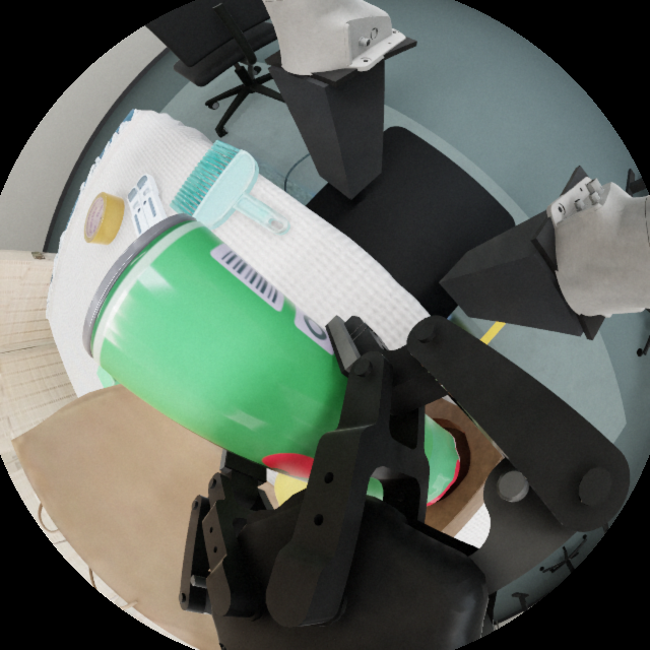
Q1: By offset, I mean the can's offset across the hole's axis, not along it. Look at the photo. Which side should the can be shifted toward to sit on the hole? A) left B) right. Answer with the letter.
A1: B
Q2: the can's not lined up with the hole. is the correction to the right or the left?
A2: to the right
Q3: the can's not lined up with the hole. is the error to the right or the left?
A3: to the left
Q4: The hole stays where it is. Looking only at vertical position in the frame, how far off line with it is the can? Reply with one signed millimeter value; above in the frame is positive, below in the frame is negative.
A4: -2.7 mm
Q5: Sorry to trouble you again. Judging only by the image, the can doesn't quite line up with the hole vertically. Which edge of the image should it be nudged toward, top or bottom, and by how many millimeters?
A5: Top, 2.7 mm
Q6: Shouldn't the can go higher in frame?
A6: Yes
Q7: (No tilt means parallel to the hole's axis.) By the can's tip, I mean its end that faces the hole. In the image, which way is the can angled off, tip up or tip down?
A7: Tip up
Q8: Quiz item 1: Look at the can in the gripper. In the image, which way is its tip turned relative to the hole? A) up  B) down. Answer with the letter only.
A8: A
